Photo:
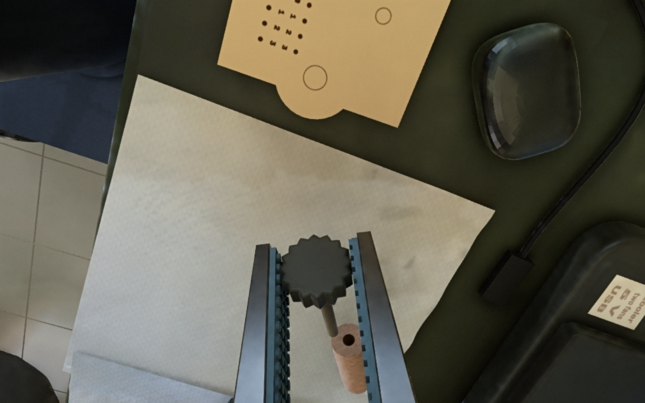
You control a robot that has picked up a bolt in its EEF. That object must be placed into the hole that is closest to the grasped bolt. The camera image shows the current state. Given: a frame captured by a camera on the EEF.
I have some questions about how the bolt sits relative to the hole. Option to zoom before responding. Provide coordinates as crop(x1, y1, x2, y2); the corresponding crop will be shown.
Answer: crop(290, 290, 400, 400)
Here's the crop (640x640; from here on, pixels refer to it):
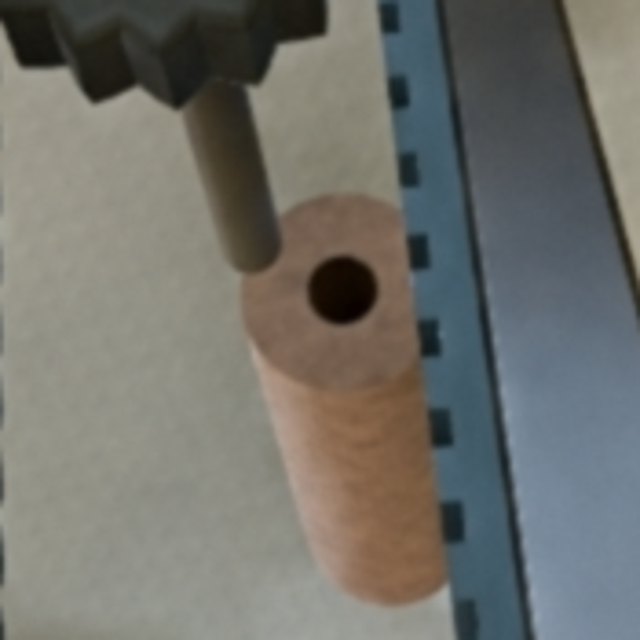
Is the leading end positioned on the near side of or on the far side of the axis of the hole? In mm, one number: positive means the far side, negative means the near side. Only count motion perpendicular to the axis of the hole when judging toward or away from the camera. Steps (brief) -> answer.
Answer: Leading end at [252, 245], hole at [342, 289]
Gap along the axis ≈ 24.4 mm
Pushed straight in, it lands at [285, 368]
Its miss has a component of 61.7 px to the near side
Scale that way ≈ 11.63 px/mm
Offset = 61.7 / 11.63 = 5.3 mm
Final answer: -5.3
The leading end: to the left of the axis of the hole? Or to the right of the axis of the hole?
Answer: Left
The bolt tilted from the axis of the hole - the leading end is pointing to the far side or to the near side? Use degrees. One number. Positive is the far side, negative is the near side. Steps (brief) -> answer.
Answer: If it were straight, the bolt would be seen about 24° from end-on
It's seen about 22° from end-on
Its rear end leans 24 - 22 = 2° to the near side, so its leading end points to the far side
Final answer: 2
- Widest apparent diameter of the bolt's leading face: 63 px
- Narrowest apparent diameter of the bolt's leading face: 61 px
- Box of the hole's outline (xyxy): [308, 256, 376, 323]
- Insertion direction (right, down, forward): [0.13, 0.65, 0.75]
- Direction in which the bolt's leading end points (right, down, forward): [0.12, 0.62, 0.78]
